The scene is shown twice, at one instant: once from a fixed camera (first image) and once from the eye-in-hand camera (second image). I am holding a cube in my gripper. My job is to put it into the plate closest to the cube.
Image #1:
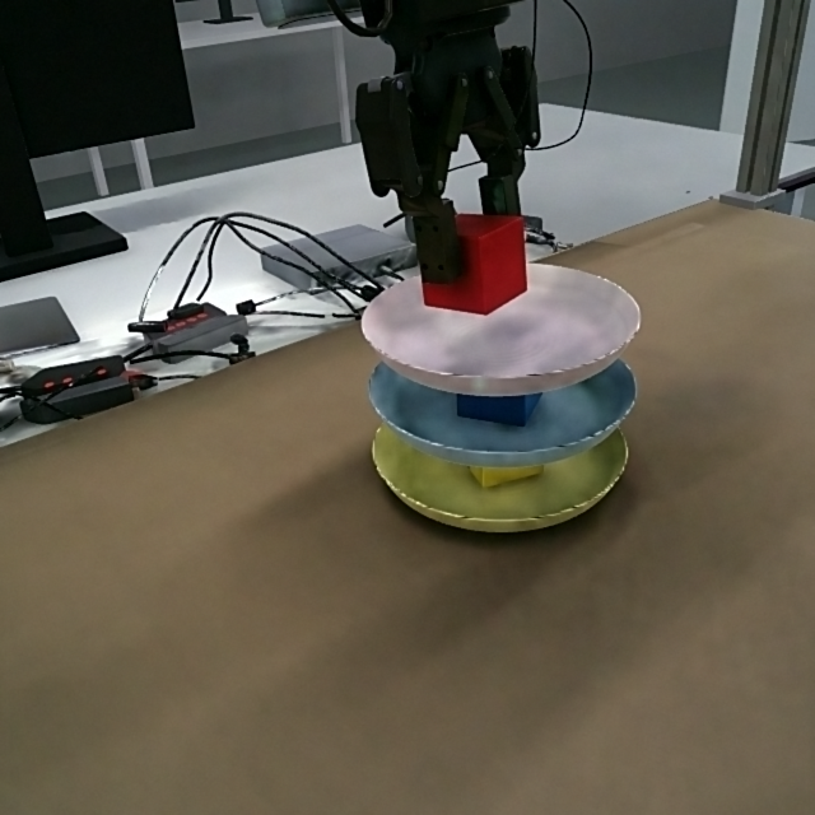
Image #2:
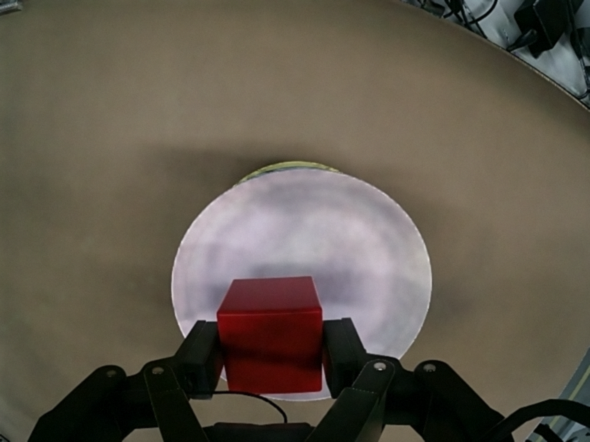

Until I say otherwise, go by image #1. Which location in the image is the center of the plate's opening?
(497,312)
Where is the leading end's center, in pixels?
(476,299)
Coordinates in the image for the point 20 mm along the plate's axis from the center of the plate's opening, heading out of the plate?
(497,285)
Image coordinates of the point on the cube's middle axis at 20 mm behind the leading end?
(473,269)
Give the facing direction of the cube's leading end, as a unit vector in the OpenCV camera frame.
[0.12, 0.89, 0.44]
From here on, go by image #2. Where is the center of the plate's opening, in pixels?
(303,306)
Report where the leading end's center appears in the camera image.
(274,314)
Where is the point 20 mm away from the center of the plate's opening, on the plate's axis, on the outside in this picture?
(304,321)
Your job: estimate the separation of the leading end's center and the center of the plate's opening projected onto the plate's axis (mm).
16
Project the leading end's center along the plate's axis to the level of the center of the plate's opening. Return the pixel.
(275,302)
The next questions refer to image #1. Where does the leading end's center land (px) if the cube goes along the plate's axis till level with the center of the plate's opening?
(476,321)
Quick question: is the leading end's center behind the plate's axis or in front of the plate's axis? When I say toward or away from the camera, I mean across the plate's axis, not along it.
In front
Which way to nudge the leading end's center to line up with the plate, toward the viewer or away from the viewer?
Away
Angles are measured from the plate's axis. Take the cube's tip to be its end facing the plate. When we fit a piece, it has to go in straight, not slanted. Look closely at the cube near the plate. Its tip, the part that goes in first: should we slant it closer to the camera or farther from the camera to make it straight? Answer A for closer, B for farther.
B
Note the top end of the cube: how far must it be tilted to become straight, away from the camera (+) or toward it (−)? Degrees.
-4°
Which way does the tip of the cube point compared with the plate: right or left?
Right
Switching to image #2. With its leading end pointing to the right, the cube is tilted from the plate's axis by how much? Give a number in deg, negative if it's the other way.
-1
